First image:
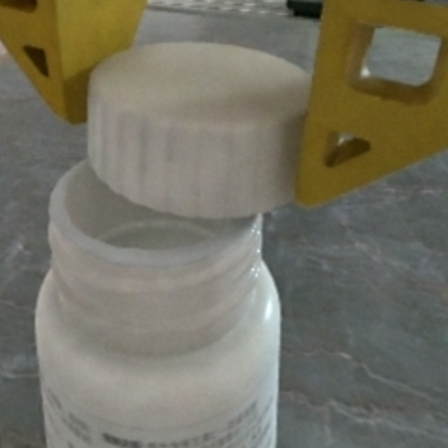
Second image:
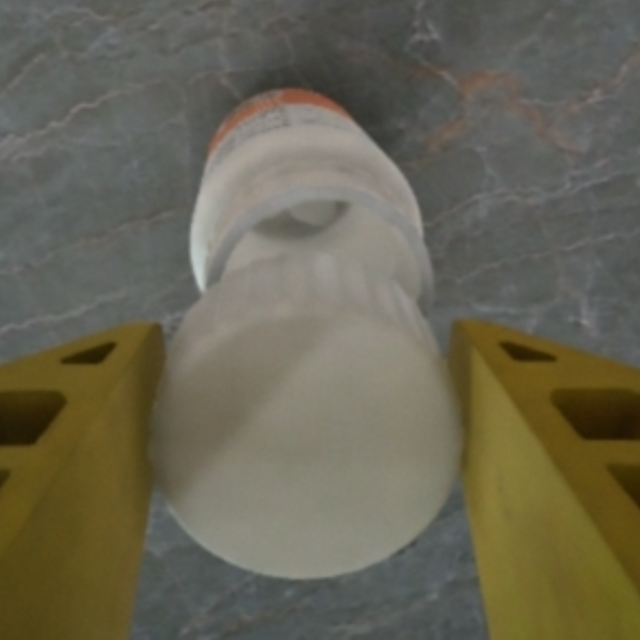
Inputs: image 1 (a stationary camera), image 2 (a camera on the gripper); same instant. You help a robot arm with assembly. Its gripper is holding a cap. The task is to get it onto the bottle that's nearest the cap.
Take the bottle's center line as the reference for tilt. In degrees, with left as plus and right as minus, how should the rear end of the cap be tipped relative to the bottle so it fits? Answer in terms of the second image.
-3°

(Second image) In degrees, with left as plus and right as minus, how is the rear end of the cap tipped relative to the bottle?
+3°

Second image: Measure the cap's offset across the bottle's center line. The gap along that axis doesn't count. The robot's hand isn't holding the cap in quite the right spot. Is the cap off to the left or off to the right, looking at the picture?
It's off to the left.

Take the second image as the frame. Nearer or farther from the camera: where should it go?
nearer

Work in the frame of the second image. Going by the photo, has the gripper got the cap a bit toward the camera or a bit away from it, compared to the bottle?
A bit away from the camera, 11.4 mm.
